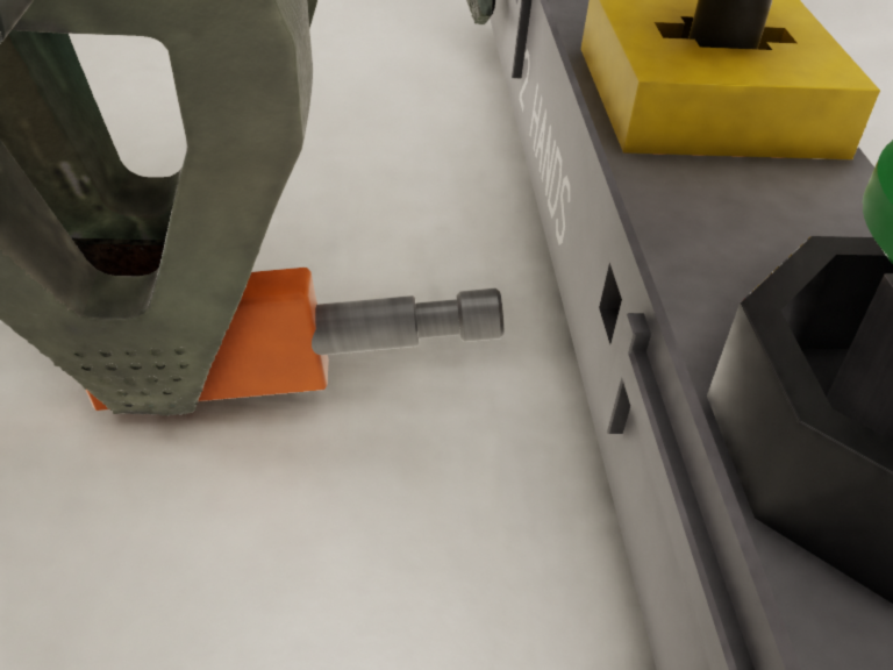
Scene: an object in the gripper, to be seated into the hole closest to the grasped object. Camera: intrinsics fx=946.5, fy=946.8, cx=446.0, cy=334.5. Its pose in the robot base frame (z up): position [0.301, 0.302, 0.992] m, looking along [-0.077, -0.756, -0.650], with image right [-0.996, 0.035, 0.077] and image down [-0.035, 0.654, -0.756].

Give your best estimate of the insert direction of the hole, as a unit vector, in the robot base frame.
[-1.00, -0.03, 0.01]

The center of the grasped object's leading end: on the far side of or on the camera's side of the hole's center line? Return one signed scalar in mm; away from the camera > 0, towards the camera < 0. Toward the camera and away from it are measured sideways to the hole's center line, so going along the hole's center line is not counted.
0

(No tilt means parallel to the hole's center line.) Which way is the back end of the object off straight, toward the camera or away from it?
Away from the camera, by 5°.

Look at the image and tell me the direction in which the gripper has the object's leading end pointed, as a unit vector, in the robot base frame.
[-0.99, -0.03, 0.14]

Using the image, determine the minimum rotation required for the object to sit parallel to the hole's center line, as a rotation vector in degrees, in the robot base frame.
[0, -7, 0]

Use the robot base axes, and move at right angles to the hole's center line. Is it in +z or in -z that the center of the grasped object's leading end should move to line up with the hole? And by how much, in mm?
+z, 1 mm

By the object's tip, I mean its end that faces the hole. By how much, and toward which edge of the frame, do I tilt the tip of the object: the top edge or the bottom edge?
6° toward the bottom edge

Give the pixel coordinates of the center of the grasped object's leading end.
(501, 313)

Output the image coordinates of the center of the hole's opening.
(610, 303)

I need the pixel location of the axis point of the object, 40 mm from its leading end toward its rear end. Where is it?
(245, 336)

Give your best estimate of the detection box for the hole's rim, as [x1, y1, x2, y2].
[599, 261, 622, 346]

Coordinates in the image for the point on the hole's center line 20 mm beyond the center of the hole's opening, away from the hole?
(483, 303)

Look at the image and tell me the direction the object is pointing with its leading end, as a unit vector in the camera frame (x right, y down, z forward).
[1.00, -0.09, 0.00]

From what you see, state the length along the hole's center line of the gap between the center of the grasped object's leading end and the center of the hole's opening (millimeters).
17 mm

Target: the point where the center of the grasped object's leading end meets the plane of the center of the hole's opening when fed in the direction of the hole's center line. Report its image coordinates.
(609, 313)

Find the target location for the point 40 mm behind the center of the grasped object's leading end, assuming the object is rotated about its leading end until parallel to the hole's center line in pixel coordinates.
(240, 311)

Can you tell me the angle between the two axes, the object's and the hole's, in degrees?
7°
